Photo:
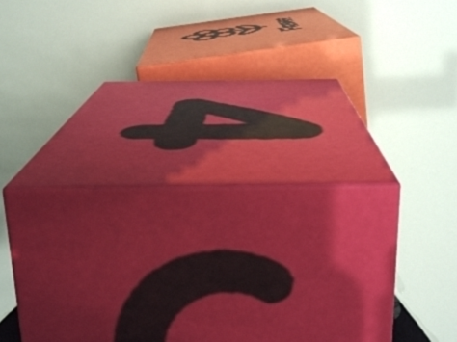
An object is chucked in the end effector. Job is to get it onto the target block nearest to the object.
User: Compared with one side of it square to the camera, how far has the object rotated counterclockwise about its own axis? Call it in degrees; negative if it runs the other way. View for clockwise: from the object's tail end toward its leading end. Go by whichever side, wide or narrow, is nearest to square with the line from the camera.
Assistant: 6

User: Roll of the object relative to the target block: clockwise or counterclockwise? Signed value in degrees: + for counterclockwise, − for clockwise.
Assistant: -6

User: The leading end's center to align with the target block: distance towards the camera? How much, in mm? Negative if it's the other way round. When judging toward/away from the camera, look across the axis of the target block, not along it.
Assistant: 4.0

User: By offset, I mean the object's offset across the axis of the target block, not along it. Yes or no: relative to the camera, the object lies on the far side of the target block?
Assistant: Yes

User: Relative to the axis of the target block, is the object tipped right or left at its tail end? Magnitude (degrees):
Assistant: left, 5 degrees

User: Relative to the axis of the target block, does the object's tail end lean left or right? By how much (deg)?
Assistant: left, 5 degrees
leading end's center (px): [223, 186]
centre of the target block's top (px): [262, 154]
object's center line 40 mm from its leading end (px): [212, 304]
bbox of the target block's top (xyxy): [133, 34, 377, 267]
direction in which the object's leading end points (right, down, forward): [-0.01, -0.24, 0.97]
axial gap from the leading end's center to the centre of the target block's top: 3.9 mm
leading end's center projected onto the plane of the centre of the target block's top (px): [222, 179]
